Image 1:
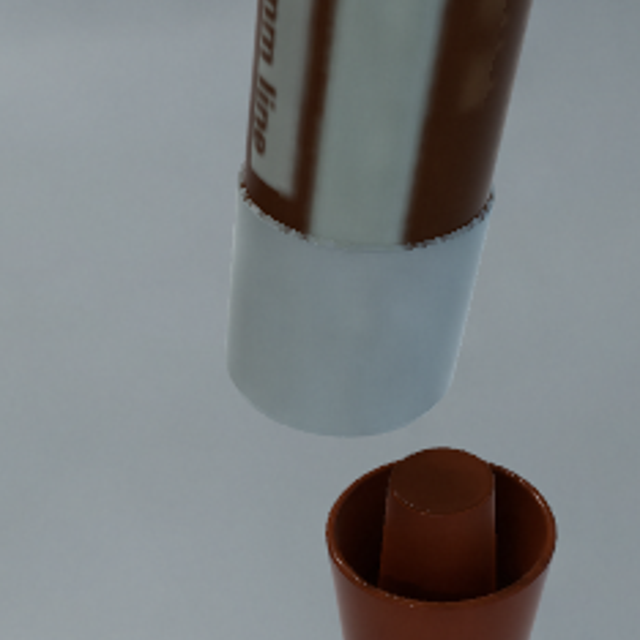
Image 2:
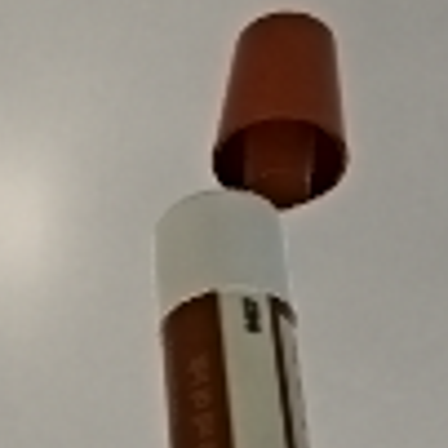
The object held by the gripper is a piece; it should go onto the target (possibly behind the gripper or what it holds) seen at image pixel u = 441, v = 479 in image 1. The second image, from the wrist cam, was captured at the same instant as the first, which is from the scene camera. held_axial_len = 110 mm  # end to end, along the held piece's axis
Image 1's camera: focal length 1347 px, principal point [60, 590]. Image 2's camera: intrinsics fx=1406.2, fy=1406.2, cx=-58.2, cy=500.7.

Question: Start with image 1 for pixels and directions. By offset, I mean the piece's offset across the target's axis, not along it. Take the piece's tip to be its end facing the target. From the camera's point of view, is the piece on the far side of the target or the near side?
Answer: The far side
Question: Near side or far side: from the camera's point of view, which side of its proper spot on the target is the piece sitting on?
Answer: Far side
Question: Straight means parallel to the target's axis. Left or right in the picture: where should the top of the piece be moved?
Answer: Left
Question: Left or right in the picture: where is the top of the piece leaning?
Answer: Right
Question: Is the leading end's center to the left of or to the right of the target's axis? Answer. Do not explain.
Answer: Left
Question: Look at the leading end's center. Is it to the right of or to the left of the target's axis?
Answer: Left
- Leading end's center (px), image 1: [336, 370]
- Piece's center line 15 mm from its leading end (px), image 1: [361, 201]
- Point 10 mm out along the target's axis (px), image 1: [445, 383]
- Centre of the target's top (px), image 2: [277, 192]
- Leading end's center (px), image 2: [216, 230]
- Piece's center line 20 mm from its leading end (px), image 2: [228, 349]
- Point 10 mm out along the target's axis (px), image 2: [274, 247]
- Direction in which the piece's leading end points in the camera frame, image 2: [0.02, -0.87, 0.50]
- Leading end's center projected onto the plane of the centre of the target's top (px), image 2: [220, 175]
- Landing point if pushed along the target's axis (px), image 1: [339, 464]
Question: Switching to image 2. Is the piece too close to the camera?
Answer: Yes.
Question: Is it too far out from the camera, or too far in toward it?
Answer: Too far in toward the camera, 3.2 mm.
